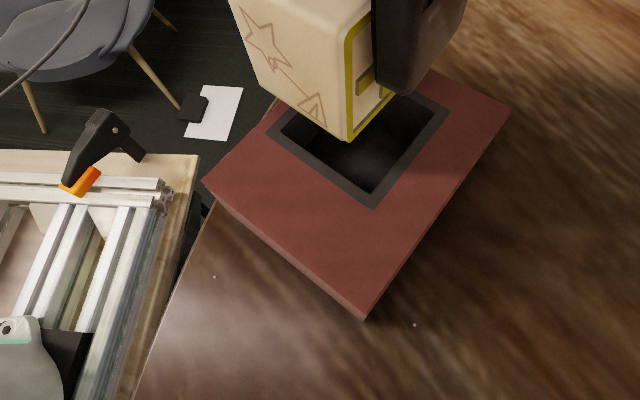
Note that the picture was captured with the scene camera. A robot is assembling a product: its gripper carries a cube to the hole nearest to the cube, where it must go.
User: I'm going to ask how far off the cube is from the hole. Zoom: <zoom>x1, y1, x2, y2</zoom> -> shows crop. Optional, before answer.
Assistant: <zoom>190, 0, 480, 290</zoom>
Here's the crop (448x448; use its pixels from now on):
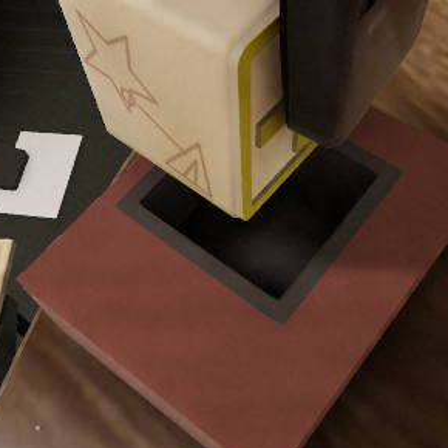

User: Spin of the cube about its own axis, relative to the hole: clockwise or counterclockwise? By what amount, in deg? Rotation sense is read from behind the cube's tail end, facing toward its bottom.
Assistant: Clockwise, 1 degree

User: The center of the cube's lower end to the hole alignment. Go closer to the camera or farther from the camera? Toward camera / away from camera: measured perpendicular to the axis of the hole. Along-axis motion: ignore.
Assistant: Closer

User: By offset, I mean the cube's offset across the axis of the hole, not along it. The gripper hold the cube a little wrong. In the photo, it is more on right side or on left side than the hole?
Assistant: Left side

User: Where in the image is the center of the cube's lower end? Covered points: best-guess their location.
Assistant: (227, 120)

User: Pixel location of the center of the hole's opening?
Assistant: (257, 188)

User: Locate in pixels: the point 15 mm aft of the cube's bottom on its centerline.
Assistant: (223, 39)

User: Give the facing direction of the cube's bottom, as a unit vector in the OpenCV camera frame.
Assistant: [0.08, 0.42, 0.91]

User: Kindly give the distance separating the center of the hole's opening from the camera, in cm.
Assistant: 9.3 cm

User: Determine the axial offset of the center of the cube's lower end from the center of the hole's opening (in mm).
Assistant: 10.0 mm

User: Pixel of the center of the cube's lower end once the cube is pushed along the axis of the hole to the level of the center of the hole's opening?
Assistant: (229, 160)

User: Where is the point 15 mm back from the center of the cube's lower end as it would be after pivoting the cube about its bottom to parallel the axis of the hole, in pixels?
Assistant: (223, 40)
